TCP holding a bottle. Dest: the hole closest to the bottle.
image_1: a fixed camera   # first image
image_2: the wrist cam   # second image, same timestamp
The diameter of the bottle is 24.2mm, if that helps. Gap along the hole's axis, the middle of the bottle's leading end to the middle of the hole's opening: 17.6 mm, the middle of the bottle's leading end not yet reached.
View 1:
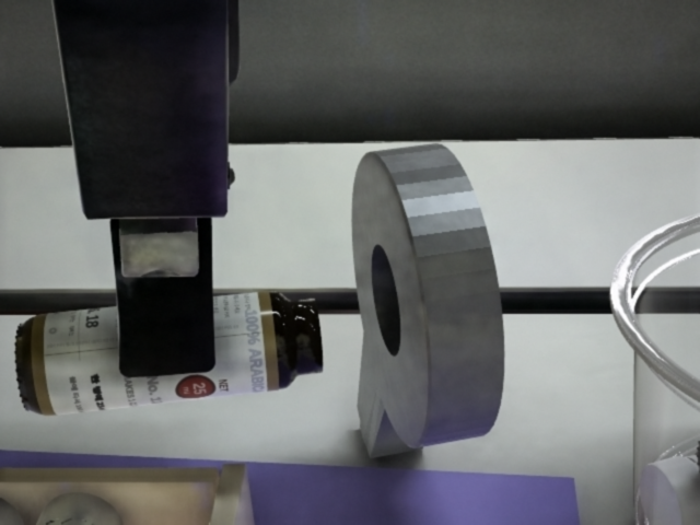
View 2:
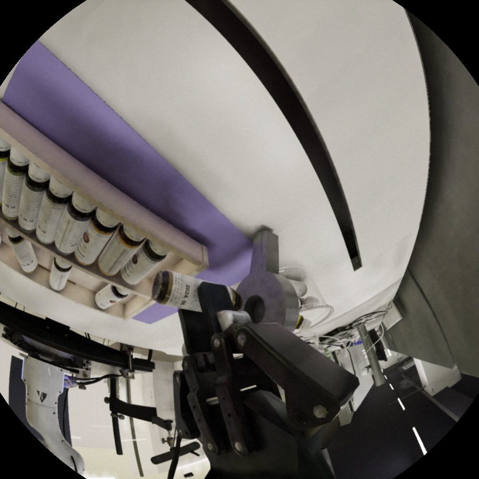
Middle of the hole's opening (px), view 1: x=385, y=300
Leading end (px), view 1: x=318, y=335
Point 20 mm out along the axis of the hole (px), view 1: x=305, y=312
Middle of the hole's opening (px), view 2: x=253, y=310
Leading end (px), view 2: x=235, y=302
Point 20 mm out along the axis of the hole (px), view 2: x=235, y=308
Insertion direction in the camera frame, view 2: [0.79, 0.30, 0.54]
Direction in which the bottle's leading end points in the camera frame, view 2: [0.74, 0.33, 0.58]
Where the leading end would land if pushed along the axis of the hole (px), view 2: x=251, y=304
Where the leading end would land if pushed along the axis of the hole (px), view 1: x=387, y=324
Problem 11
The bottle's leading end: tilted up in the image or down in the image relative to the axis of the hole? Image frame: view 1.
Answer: Down
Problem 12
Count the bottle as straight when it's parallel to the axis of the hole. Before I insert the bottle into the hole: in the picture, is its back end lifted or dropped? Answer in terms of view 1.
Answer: Lifted
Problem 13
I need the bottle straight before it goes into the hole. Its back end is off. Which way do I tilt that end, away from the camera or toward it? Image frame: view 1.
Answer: Toward the camera.
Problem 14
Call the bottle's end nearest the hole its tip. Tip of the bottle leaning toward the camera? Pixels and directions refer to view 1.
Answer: Yes
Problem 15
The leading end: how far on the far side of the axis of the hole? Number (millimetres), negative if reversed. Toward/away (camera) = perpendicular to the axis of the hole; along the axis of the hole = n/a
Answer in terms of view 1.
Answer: 2
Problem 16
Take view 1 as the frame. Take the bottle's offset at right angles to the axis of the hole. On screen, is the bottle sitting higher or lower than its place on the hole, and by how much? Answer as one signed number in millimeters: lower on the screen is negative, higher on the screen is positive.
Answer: -6 mm
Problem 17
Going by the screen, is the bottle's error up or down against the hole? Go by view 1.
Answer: The error is down on the screen.
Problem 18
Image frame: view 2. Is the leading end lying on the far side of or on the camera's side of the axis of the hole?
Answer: Far side
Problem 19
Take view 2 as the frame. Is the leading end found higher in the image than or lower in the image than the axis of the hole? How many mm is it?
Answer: Higher, 5 mm
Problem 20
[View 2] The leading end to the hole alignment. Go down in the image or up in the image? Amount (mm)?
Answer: Down, 5 mm
